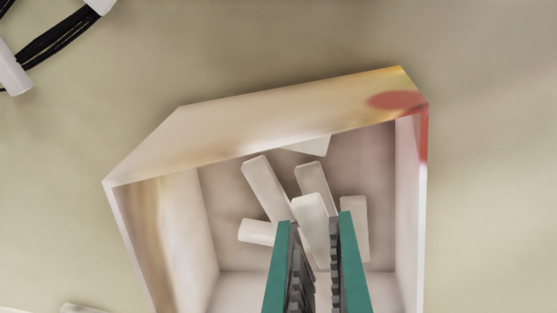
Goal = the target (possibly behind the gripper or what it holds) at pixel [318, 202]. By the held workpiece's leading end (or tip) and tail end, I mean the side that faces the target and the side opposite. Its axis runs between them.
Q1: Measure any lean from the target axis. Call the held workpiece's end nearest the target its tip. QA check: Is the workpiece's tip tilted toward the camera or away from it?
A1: The tip is tilted 5° toward the camera.
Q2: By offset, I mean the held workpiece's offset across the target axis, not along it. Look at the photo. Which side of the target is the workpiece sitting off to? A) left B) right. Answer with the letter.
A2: B
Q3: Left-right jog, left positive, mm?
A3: 0.7 mm
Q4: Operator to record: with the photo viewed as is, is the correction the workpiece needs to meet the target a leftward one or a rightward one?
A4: Leftward
